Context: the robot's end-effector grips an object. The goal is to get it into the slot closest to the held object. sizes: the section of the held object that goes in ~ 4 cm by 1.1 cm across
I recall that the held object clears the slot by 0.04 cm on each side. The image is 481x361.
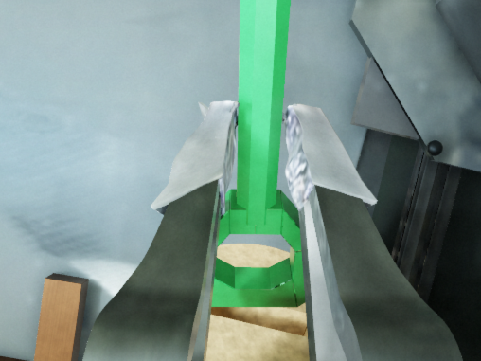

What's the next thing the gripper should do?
Tilt the object's back end 9 degrees right, pivoting on its leading end. Twist it 9 degrees clockwise, as seen from its back end. Shift the object 5 mm right and 10 mm away from the camera. Then push it straight in.
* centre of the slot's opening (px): (260, 313)
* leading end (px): (251, 295)
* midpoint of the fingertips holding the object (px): (258, 105)
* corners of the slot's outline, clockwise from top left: (213, 291), (311, 314), (310, 337), (207, 313)
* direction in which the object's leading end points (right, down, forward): [-0.02, 0.83, 0.55]
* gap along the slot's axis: 18 mm
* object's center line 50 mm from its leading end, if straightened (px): (281, 183)
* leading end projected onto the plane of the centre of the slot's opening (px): (242, 328)
